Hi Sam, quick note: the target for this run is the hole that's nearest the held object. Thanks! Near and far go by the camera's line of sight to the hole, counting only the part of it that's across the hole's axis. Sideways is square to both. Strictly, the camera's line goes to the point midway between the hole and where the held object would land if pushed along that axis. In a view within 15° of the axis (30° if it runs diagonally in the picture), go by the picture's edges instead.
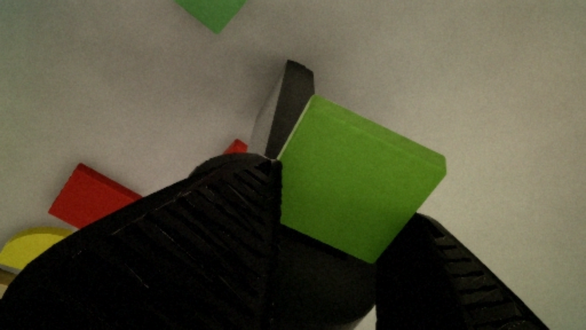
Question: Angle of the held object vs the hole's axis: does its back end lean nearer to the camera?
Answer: yes
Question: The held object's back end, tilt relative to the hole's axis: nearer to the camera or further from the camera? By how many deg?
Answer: 4.8 deg nearer
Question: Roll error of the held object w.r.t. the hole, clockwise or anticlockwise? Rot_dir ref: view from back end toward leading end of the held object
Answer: clockwise
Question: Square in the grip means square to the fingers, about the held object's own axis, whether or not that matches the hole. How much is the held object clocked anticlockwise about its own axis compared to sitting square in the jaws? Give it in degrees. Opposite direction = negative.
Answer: -7.3
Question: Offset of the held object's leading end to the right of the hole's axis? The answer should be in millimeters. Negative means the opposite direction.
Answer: 4
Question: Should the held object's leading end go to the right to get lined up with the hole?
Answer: no
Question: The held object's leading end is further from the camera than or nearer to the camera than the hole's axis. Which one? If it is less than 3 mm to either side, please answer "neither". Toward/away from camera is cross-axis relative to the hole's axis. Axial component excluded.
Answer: nearer
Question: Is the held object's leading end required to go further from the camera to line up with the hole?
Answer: yes
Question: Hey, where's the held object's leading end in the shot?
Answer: [314, 230]
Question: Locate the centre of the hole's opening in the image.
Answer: [289, 227]
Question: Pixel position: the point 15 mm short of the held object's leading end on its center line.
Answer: [351, 175]
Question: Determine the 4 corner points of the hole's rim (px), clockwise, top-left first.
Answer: [230, 193], [346, 241], [347, 262], [225, 212]
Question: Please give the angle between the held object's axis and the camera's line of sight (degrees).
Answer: 49.1
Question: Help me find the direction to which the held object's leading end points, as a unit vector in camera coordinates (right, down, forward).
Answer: [-0.41, 0.69, 0.60]
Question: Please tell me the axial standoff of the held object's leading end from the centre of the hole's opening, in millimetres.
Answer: 7
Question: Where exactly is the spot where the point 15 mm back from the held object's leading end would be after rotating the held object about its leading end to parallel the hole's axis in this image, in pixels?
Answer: [354, 173]
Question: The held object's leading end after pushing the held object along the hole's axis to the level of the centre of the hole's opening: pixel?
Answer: [297, 254]
